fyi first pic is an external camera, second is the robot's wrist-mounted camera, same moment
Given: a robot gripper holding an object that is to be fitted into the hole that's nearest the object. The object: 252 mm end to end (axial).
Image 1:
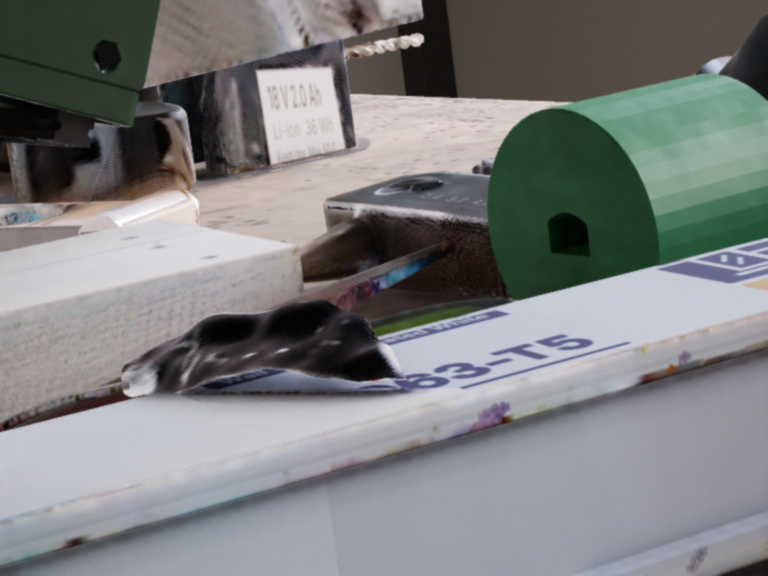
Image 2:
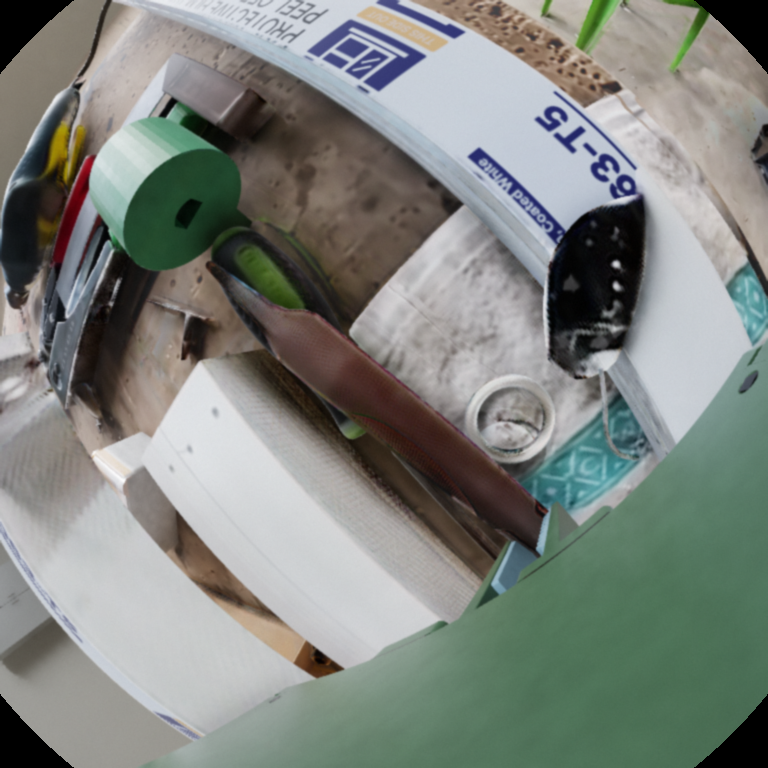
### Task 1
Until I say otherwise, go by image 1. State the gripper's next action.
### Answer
Tilt the object's tail end 7° up in the image, pivoting on its leading end. Move the object 4.6 mm down in the image and 6.9 mm towards the camera. Then guide it straight in.

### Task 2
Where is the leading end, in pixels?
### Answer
(451, 244)

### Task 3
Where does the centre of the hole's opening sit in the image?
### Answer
(568, 233)

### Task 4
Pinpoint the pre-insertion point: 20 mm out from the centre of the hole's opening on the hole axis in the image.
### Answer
(504, 251)

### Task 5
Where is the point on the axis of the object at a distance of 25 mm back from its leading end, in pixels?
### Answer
(368, 281)

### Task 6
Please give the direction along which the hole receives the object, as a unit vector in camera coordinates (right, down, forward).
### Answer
[0.78, -0.21, 0.58]

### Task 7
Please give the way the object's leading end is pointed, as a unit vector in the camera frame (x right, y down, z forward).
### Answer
[0.76, -0.34, 0.55]

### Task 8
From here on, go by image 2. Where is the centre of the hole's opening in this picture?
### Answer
(186, 213)

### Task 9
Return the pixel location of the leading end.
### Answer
(207, 263)

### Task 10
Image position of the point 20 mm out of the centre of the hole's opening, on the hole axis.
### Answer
(210, 236)

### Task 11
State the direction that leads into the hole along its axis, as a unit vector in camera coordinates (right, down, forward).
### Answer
[-0.74, -0.67, 0.04]

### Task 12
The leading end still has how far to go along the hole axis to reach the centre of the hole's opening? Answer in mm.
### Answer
28.9 mm

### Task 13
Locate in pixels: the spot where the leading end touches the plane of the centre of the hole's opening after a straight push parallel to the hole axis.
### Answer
(173, 228)

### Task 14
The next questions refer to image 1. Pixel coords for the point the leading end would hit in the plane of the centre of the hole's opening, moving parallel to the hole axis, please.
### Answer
(545, 220)
